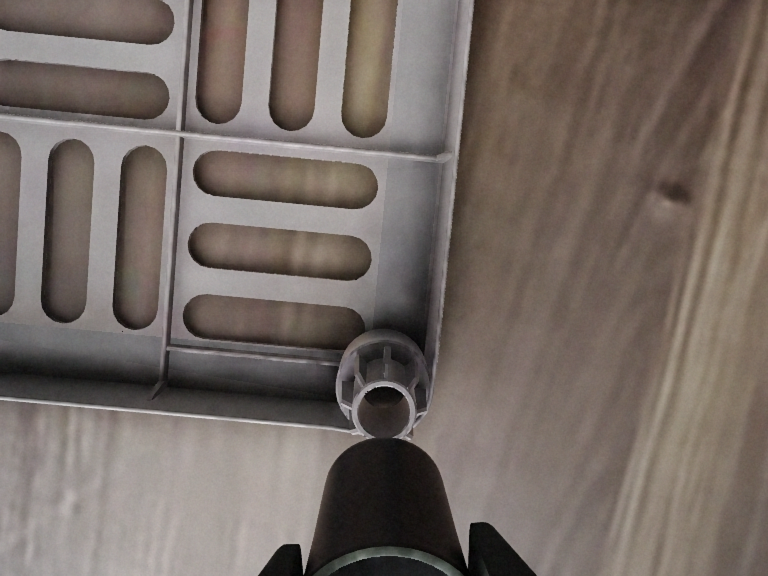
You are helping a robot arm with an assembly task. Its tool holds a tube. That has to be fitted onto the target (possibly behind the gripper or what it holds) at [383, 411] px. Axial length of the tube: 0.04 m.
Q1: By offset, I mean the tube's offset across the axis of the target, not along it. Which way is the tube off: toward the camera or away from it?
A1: Away from the camera, 10 mm.
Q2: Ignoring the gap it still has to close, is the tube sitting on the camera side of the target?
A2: No
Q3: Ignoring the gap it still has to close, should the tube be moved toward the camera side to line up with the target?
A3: Yes
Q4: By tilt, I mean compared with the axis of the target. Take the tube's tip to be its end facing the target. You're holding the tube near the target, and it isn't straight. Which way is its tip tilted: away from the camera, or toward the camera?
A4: toward
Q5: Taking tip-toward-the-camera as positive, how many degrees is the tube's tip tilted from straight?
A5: 8 degrees
